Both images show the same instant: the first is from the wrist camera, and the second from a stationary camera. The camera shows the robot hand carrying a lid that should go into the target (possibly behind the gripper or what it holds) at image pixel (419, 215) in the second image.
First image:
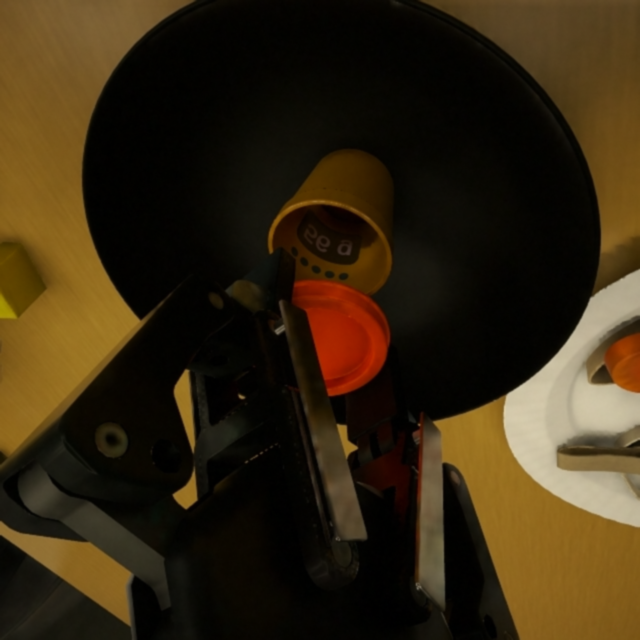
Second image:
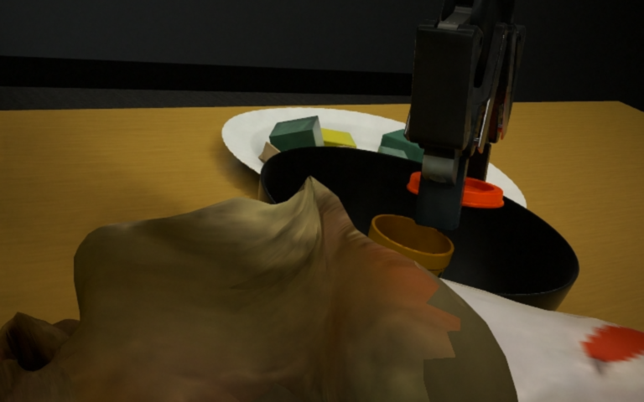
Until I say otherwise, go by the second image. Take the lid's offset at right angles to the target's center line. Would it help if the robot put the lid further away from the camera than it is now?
No

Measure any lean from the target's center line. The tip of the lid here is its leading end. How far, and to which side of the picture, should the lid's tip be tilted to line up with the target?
6° to the left

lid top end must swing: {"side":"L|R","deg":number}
{"side":"R","deg":6}

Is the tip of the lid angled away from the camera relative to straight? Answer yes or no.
no

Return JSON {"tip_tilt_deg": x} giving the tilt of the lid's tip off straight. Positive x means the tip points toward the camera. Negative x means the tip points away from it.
{"tip_tilt_deg": 9}

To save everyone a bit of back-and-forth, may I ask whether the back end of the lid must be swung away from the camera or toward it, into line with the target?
Toward

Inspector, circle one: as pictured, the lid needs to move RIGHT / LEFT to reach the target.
Left

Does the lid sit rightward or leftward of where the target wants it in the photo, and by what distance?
Rightward, 14.5 mm

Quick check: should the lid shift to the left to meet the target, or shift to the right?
It should shift to the left.
